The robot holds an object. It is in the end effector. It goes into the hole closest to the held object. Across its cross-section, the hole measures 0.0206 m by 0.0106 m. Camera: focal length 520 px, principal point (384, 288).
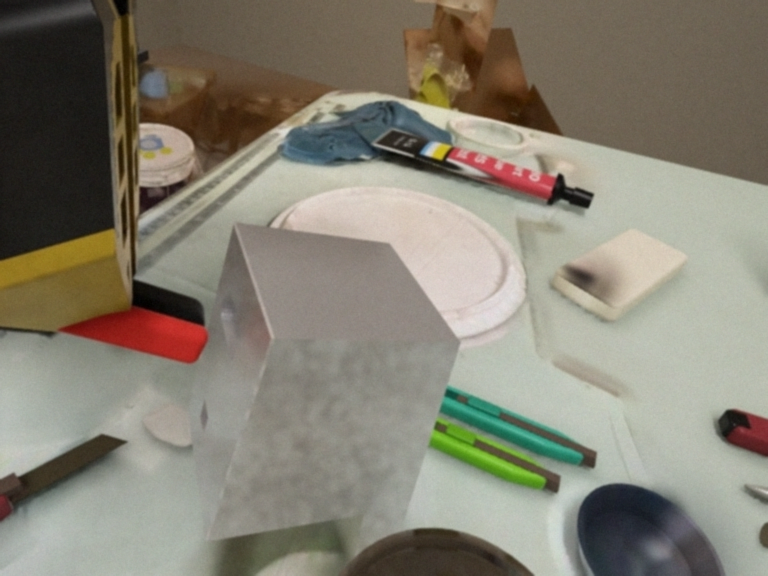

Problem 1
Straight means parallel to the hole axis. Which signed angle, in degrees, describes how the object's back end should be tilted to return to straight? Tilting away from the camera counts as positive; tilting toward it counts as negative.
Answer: +2°

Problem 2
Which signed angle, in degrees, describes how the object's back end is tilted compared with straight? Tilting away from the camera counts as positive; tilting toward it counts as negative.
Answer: -2°

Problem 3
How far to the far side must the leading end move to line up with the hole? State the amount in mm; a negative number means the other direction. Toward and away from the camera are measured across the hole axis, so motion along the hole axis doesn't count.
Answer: -0.4

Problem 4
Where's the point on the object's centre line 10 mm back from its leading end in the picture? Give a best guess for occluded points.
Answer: (163, 321)

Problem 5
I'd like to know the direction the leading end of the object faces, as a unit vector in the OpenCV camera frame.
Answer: [0.80, 0.32, 0.50]

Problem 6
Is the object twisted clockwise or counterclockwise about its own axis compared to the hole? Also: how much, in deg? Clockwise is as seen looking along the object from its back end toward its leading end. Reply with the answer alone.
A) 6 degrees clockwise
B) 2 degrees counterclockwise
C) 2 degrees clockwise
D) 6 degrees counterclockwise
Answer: D

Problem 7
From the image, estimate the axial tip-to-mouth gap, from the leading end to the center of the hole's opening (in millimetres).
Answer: 6.7 mm

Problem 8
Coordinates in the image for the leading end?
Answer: (202, 332)

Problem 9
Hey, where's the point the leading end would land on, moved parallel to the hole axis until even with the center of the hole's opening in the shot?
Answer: (228, 333)

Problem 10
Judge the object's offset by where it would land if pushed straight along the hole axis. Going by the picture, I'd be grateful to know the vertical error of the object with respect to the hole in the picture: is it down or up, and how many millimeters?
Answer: Down, 2.9 mm

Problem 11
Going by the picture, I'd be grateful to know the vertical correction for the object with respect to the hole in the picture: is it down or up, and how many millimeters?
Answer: Up, 2.9 mm

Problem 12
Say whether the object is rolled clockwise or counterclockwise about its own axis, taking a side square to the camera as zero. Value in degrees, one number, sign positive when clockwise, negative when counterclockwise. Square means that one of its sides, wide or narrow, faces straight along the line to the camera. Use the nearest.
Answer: +31

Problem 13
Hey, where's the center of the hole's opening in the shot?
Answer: (229, 322)

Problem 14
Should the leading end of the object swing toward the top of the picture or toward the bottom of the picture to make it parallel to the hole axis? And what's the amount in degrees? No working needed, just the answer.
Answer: Up, 15 degrees

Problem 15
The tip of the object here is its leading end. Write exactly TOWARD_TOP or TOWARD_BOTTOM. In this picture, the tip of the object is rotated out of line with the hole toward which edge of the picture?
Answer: TOWARD_BOTTOM

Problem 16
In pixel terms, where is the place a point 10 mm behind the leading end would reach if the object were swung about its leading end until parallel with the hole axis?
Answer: (160, 331)
